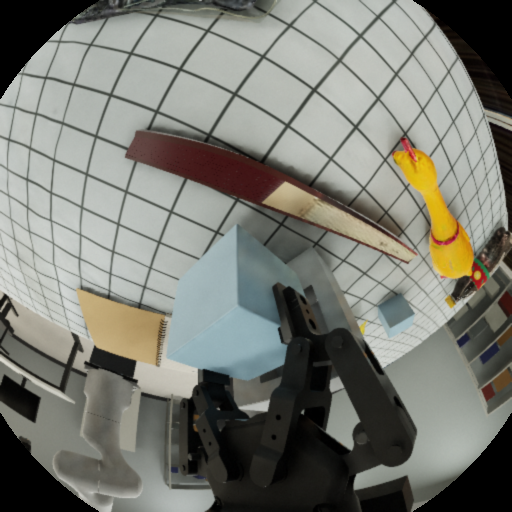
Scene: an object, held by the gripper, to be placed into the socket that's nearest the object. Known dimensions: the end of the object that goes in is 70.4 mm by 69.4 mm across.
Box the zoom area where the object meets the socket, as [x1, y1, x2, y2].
[190, 230, 410, 450]
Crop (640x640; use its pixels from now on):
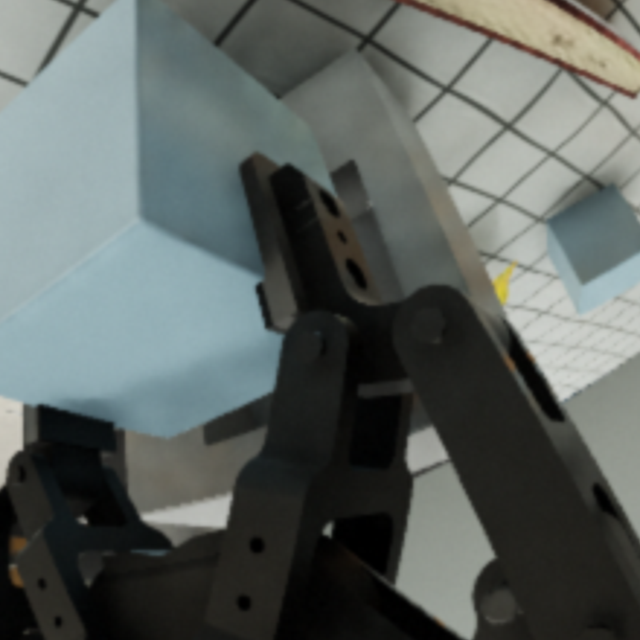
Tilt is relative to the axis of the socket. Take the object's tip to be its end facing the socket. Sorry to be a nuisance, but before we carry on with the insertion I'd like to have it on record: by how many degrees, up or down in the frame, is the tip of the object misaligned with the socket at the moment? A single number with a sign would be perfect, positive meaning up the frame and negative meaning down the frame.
+3°
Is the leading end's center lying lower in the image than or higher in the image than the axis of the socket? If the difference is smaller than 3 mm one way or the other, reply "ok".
ok
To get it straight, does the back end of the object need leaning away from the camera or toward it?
Toward the camera
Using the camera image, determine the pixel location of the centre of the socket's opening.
(284, 302)
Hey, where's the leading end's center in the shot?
(244, 283)
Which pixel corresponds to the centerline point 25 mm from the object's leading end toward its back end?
(179, 252)
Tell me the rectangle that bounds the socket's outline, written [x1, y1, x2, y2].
[184, 158, 426, 446]
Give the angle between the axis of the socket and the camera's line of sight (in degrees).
39
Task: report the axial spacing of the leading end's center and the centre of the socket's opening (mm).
19.6
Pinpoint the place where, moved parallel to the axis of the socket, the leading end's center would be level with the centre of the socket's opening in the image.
(283, 304)
